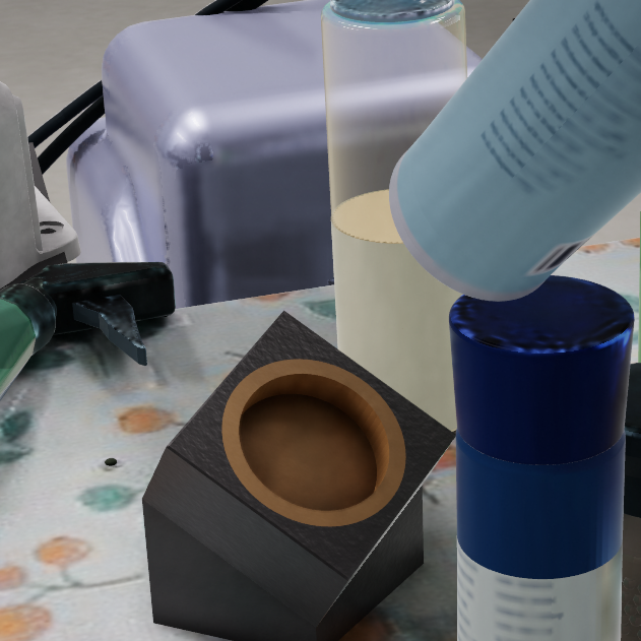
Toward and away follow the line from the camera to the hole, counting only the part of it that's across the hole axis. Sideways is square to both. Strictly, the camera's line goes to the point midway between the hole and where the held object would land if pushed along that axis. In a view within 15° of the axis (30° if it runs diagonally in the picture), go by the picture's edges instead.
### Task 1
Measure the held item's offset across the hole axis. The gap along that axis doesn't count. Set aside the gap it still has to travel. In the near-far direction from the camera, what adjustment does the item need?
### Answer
Move it farther from the camera.

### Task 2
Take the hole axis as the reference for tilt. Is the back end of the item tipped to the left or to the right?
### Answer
right

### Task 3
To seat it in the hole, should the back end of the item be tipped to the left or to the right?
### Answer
left
